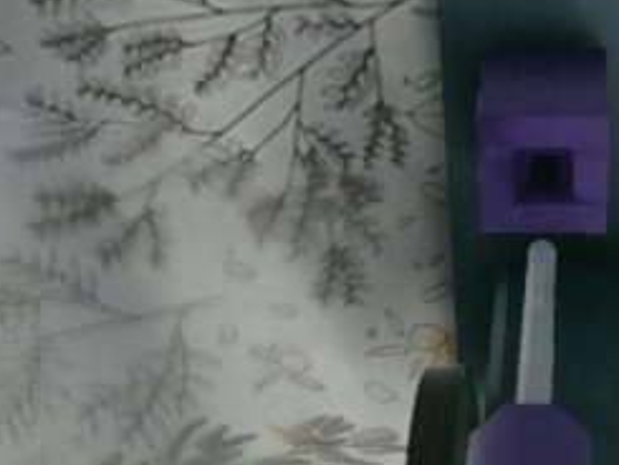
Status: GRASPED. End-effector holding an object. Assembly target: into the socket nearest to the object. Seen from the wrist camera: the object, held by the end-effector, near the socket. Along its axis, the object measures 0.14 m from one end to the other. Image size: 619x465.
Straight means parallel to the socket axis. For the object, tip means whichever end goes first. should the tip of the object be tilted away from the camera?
no

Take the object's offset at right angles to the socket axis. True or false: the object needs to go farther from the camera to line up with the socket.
False

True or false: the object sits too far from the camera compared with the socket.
True

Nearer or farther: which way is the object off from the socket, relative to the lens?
Farther
